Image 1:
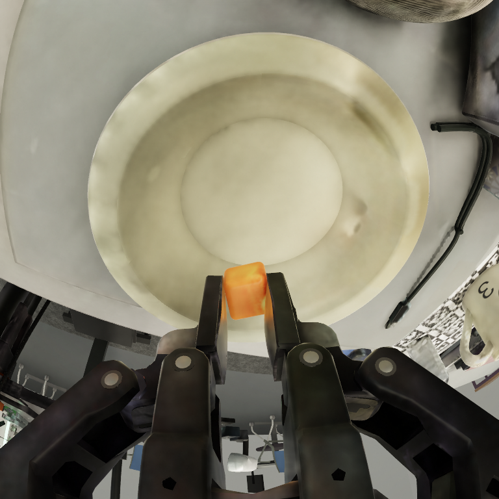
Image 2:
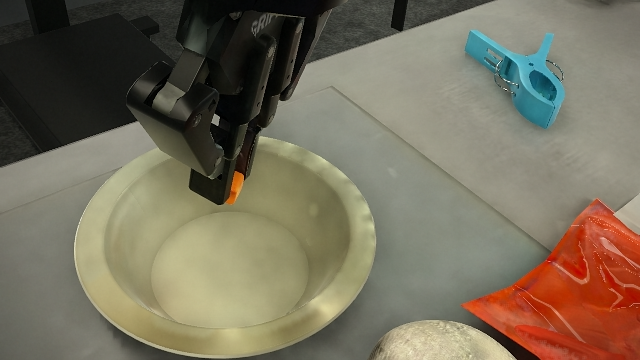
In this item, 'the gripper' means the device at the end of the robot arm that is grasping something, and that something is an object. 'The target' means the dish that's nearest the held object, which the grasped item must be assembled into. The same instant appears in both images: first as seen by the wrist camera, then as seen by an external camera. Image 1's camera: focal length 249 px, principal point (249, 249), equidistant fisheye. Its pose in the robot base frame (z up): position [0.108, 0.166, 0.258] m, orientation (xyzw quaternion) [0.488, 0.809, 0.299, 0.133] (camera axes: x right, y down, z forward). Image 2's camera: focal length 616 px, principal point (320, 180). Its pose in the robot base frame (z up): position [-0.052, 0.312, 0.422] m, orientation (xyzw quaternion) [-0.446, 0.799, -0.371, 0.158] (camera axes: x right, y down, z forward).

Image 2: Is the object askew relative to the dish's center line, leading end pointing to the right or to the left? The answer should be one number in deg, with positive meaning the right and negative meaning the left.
-4.6
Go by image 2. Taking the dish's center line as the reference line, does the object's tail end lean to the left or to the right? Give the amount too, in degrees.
Right, 4.6°
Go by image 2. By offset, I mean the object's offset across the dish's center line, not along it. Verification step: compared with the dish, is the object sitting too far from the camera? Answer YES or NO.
YES
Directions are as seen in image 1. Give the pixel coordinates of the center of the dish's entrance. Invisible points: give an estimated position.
(273, 242)
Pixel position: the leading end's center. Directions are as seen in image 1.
(246, 282)
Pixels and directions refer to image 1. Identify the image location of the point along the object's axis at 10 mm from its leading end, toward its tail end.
(247, 298)
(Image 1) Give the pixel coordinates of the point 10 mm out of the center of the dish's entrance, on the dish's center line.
(277, 257)
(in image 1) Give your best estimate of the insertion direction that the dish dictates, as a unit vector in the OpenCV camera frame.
[-0.08, -0.61, 0.79]
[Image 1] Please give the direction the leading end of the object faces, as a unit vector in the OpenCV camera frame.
[-0.05, -0.55, 0.83]
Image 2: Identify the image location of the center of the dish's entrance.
(229, 225)
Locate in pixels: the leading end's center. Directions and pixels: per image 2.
(220, 191)
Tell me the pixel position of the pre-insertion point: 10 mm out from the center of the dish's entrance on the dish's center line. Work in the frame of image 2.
(229, 212)
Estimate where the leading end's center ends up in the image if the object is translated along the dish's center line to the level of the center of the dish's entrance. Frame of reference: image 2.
(221, 202)
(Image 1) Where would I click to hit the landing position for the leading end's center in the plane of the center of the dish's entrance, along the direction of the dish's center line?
(245, 267)
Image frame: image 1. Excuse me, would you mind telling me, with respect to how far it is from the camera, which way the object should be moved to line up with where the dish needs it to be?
Nearer the camera
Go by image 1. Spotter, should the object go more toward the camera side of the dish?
Yes
